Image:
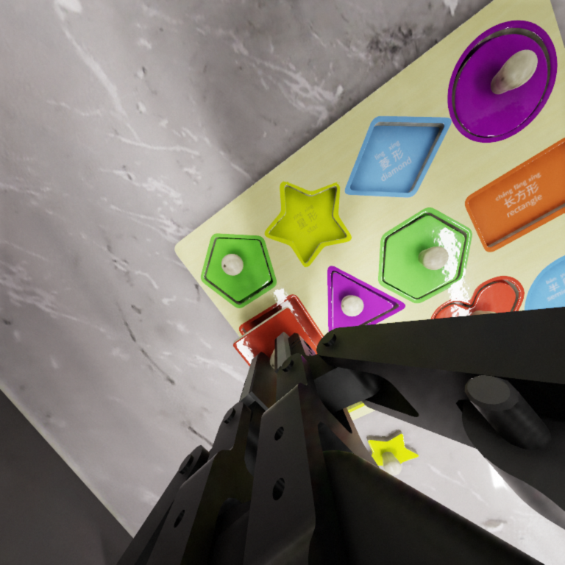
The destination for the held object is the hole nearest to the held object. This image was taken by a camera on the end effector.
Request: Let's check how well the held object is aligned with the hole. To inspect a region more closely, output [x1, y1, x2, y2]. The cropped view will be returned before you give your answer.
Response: [190, 260, 350, 420]
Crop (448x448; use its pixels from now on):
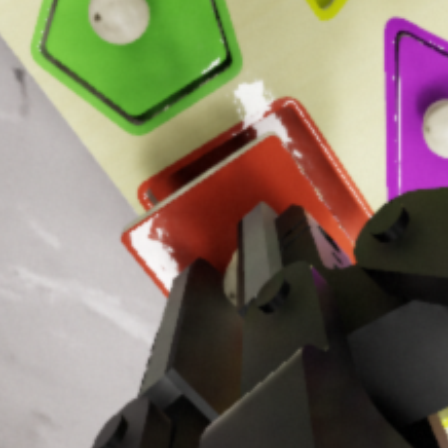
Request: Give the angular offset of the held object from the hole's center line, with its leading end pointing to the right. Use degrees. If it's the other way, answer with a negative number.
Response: -9
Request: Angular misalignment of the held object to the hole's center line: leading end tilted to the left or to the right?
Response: left
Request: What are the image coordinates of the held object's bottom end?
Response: (246, 246)
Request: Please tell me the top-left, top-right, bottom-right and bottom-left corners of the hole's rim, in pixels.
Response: (141, 192), (289, 101), (385, 244), (239, 322)
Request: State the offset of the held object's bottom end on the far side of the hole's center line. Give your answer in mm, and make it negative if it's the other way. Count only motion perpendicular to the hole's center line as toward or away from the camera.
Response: +1.3
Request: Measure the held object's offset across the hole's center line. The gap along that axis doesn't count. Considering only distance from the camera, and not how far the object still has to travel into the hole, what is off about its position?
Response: It is too far from the camera
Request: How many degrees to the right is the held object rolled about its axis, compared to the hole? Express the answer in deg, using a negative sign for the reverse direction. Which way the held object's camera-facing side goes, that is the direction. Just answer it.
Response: 0
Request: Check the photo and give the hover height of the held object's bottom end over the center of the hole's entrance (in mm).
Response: 11.0 mm
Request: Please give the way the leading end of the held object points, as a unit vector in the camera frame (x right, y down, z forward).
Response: [-0.11, -0.19, 0.98]
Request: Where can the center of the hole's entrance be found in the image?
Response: (263, 218)
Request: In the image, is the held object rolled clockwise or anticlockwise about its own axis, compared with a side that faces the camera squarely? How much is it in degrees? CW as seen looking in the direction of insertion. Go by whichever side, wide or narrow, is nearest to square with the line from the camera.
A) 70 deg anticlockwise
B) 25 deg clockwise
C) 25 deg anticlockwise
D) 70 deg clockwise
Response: C
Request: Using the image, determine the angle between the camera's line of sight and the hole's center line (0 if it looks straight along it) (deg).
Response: 30 deg
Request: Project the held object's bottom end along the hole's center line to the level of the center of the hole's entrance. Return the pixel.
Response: (250, 221)
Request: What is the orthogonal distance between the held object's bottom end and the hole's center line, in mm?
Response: 3.3 mm
